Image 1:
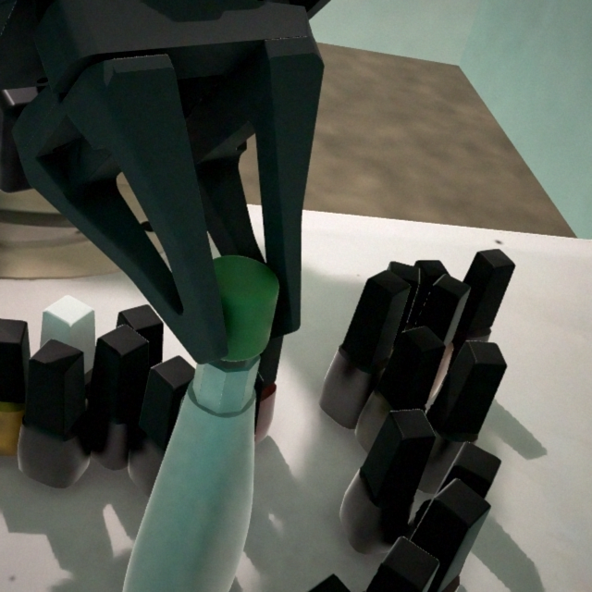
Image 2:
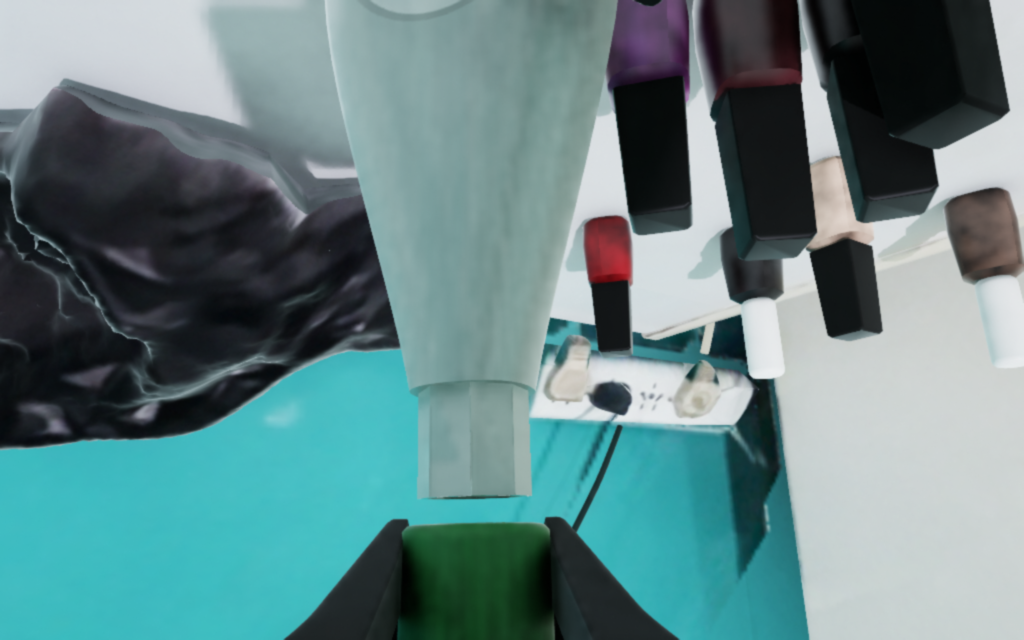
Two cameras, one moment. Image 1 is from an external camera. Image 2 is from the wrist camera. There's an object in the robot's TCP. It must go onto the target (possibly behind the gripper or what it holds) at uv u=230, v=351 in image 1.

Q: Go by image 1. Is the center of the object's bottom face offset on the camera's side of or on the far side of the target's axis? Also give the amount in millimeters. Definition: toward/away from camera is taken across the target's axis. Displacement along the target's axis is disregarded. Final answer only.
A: Far side, 2 mm
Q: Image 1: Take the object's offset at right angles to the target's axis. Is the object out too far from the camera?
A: Yes
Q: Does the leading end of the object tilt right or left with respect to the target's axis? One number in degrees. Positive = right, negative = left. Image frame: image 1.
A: 1
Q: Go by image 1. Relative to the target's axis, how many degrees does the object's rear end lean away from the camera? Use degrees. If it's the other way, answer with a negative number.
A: 1
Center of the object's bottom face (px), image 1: (229, 337)
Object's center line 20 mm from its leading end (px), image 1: (238, 282)
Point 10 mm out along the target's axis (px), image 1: (235, 326)
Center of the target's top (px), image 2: (474, 497)
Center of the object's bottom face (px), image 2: (476, 524)
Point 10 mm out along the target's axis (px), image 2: (475, 564)
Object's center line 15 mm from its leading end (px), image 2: (476, 630)
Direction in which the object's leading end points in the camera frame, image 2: [-0.02, -0.95, 0.31]
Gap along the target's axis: 4 mm
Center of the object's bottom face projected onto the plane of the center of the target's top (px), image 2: (475, 497)
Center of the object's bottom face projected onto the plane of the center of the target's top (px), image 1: (227, 347)
